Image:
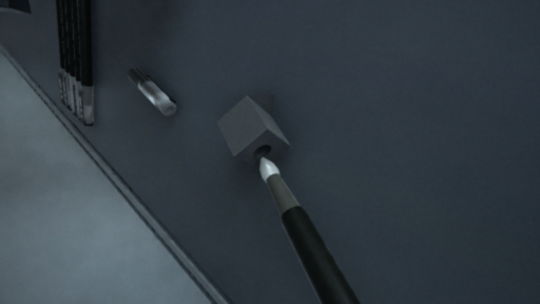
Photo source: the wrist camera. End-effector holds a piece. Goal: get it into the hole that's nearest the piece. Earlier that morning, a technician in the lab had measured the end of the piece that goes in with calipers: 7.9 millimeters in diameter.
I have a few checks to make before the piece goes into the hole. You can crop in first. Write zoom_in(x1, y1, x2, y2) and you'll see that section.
zoom_in(220, 110, 330, 220)
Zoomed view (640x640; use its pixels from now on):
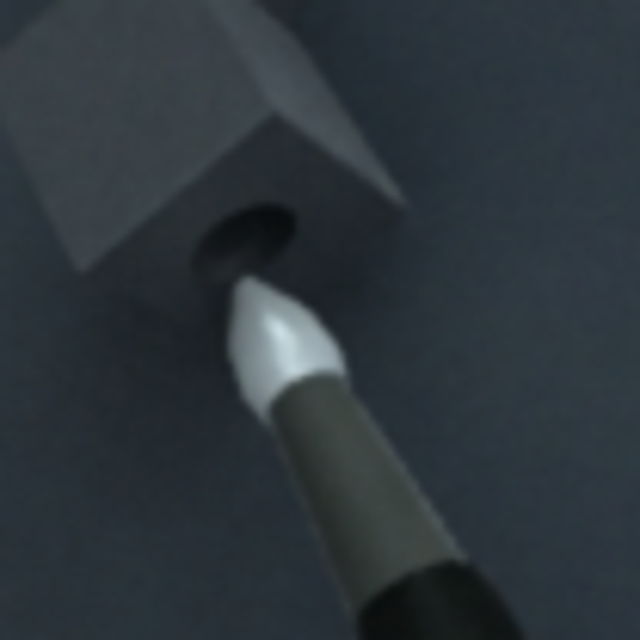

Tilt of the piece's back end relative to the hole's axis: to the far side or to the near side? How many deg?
10° to the near side

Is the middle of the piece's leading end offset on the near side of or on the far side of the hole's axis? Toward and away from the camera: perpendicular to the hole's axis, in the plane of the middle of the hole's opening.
Far side
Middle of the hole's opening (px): (243, 244)
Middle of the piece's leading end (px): (244, 287)
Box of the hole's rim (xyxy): [190, 203, 295, 282]
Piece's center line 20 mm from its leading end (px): (345, 473)
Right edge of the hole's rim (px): (294, 215)
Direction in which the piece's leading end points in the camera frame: [-0.38, -0.64, 0.67]
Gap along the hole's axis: 2.0 mm
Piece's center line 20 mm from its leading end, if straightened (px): (360, 492)
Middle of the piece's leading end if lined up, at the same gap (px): (254, 262)
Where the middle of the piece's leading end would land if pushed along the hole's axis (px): (234, 268)
